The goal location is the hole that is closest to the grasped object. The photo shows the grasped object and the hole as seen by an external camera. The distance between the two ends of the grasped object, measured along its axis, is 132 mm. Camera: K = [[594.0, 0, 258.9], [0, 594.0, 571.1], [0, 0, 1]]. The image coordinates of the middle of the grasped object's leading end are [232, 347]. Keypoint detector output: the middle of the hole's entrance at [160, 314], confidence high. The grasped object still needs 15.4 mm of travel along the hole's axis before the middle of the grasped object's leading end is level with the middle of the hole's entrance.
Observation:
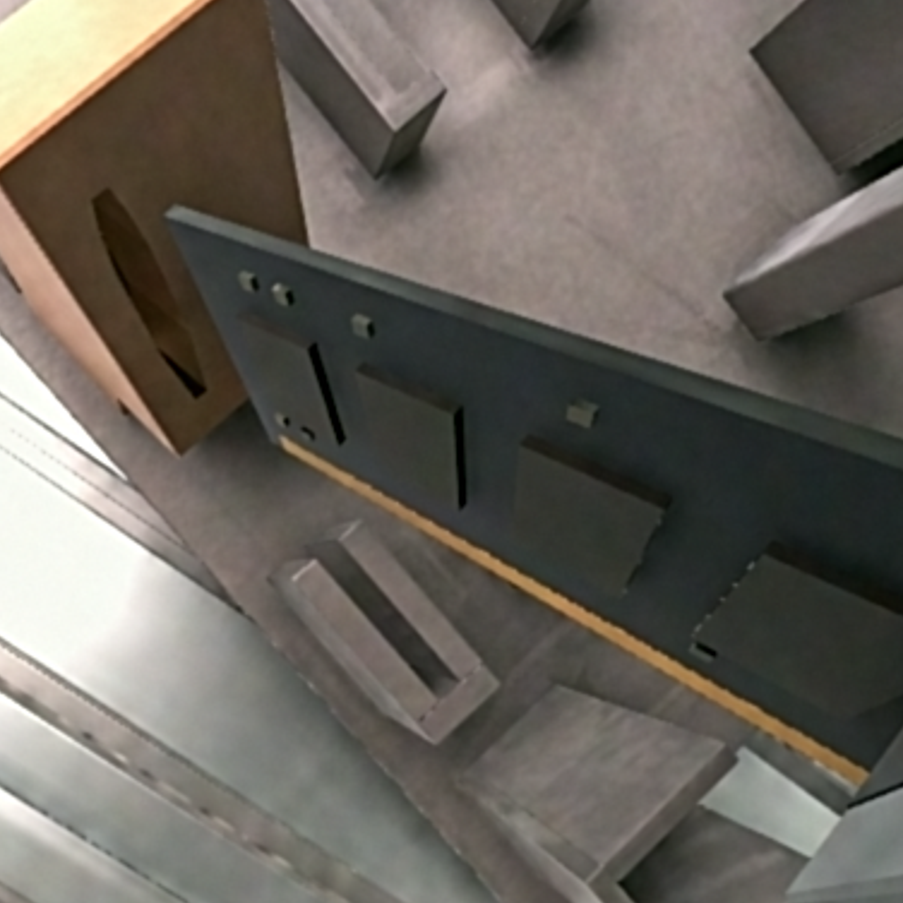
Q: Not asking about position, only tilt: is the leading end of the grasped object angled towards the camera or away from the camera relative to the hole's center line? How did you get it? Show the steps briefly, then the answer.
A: If it were straight, the grasped object would be seen about 50° from end-on
It's seen about 46° from end-on
Its back end leans 50 - 46 = 4° towards the camera, so its leading end points away from the camera
Final answer: away

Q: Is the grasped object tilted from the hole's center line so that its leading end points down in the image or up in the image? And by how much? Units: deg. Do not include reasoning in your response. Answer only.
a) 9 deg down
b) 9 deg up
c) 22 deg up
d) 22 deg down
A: a

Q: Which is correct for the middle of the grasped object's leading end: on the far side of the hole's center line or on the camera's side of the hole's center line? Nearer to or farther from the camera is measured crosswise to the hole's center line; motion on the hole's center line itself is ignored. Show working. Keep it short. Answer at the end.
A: Leading end at [232, 347], hole at [160, 314]
Gap along the axis ≈ 15.4 mm
Pushed straight in, it lands at [150, 281]
Its miss has a component of 26.2 px towards the camera
Scale that way ≈ 6.76 px/mm
Offset = 26.2 / 6.76 = 3.9 mm
Final answer: camera's side

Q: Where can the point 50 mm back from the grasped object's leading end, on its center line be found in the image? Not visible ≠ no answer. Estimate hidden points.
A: [774, 605]

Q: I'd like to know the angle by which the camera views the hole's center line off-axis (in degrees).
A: 43 deg

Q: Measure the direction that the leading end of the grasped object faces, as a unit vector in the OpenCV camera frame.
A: [-0.68, -0.51, 0.52]

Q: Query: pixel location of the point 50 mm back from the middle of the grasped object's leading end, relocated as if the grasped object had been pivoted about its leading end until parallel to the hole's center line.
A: [674, 701]

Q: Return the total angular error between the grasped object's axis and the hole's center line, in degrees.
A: 10 deg
